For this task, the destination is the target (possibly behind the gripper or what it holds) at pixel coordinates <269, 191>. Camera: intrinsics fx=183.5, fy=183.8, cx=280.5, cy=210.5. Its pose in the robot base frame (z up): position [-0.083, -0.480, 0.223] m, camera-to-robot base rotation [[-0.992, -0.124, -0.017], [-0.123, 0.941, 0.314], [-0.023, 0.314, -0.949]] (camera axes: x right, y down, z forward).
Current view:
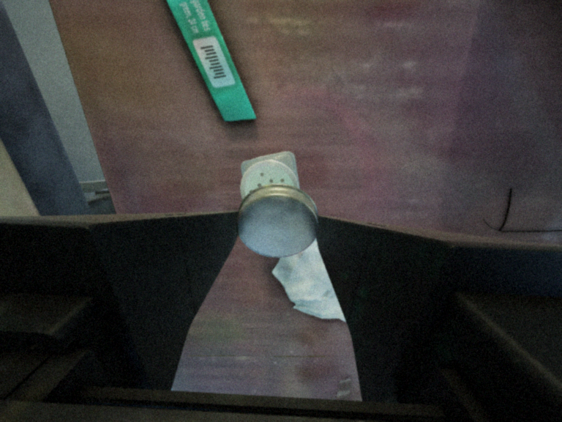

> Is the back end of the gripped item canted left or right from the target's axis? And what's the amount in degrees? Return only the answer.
Right, 4 degrees

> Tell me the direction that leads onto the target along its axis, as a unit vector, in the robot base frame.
[0.00, 0.00, -1.00]

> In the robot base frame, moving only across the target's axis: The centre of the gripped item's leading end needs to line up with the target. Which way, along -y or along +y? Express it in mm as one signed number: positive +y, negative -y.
-10.0

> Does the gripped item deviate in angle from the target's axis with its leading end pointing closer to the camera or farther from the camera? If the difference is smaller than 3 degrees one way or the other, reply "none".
Closer

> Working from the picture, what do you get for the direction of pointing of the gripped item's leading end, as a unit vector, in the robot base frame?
[0.04, -0.28, -0.96]

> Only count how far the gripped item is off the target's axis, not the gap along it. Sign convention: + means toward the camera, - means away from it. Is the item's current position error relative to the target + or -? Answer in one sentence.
The error is -.

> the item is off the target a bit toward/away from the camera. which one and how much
away, 9.1 mm

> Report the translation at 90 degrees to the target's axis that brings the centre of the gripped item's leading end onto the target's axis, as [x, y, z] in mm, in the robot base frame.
[7.9, -10.0, 0.0]

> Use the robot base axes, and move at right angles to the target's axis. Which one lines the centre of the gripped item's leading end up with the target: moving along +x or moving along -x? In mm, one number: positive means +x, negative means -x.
7.9
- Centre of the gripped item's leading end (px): (278, 218)
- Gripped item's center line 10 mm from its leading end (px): (277, 229)
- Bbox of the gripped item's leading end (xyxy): [238, 182, 317, 246]
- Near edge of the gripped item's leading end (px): (287, 183)
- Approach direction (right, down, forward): [0.02, -0.31, 0.95]
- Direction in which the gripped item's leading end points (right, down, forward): [0.02, -0.57, 0.82]

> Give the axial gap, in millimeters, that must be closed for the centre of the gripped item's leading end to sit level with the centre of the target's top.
Can't tell exactly when looking along the axis: about 18 to 31 mm. A side view would settle it.
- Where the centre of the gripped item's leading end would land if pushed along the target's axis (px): (279, 207)
